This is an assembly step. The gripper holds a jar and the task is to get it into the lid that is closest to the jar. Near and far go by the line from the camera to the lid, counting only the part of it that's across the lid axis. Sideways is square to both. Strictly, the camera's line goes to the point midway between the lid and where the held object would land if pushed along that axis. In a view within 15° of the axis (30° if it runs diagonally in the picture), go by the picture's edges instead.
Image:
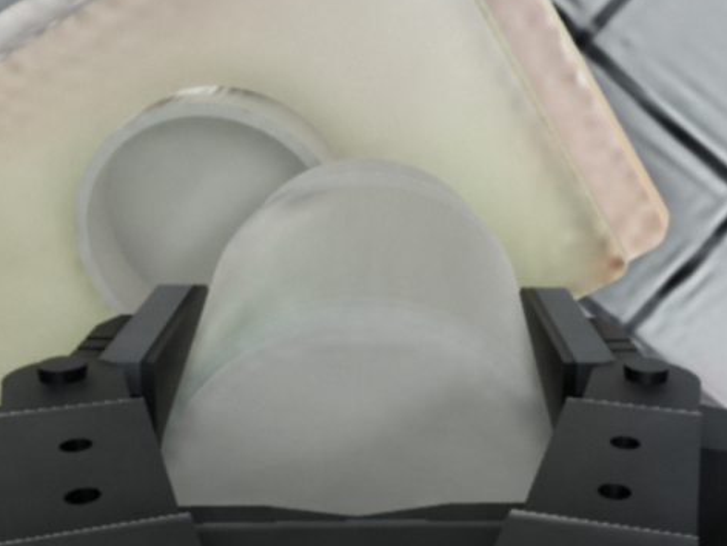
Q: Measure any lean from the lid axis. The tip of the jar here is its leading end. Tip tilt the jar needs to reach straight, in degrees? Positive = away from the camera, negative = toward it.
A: +3°
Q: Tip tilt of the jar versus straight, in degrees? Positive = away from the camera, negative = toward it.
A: -3°
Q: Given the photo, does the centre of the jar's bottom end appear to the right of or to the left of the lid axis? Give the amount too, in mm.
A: Right, 26.6 mm
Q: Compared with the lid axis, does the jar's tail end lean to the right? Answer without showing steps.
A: Yes
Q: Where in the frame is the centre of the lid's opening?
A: (211,236)
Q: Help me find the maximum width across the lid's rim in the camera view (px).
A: 255 px
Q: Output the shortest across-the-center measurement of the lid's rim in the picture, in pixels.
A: 225 px
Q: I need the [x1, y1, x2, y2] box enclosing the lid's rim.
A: [87, 115, 334, 346]
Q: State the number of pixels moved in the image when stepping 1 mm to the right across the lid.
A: 6.0
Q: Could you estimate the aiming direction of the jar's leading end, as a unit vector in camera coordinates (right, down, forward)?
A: [-0.07, -0.43, 0.90]
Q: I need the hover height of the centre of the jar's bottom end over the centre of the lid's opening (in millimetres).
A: 7.5 mm
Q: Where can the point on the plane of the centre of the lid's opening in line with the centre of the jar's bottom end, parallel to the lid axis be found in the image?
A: (370,257)
